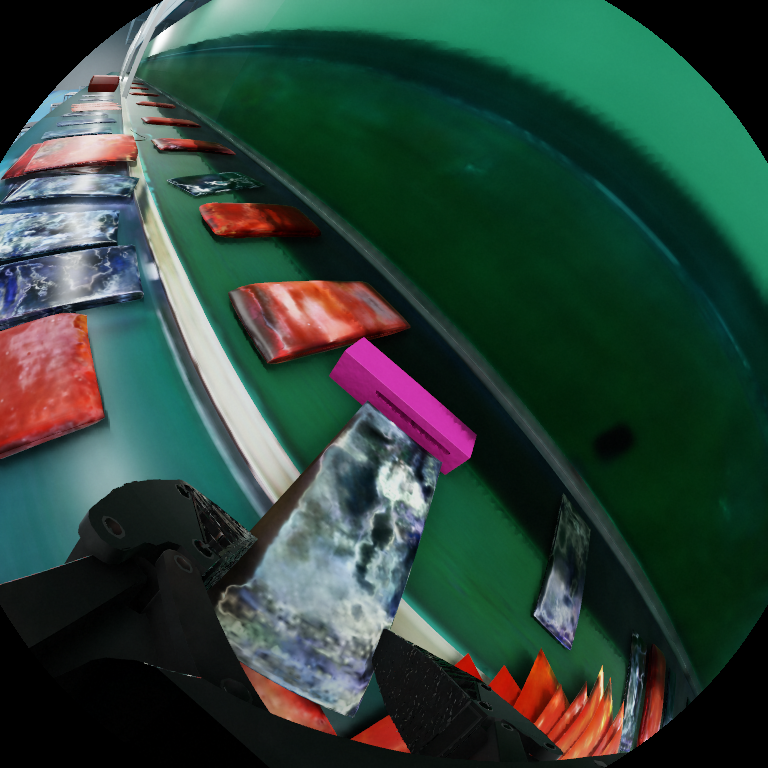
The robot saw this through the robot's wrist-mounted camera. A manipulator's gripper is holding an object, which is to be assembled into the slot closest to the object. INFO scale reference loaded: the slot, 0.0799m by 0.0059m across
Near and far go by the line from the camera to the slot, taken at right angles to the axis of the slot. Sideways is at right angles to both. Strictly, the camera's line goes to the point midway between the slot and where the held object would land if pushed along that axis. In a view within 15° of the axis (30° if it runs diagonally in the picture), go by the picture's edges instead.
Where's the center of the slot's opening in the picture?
(412, 423)

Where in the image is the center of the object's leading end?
(404, 432)

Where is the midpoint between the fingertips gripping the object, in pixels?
(313, 591)

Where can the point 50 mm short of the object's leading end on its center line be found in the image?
(386, 469)

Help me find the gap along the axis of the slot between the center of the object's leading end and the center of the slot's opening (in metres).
0.0086 m

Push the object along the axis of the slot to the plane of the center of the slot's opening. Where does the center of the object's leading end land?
(408, 426)

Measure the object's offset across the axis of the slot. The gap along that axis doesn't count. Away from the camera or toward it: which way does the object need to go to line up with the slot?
toward

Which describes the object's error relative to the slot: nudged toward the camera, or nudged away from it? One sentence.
It's nudged away from the camera.

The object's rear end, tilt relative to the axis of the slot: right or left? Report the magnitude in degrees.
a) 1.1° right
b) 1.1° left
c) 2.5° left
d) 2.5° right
d

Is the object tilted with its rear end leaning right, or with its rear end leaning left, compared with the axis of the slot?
right

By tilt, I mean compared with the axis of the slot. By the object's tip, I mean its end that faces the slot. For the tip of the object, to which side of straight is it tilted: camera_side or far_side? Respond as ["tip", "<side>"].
["tip", "far_side"]

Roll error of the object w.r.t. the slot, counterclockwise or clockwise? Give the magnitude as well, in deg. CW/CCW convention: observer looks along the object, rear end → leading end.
counterclockwise, 0.2°

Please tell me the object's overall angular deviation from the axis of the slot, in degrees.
9.5°
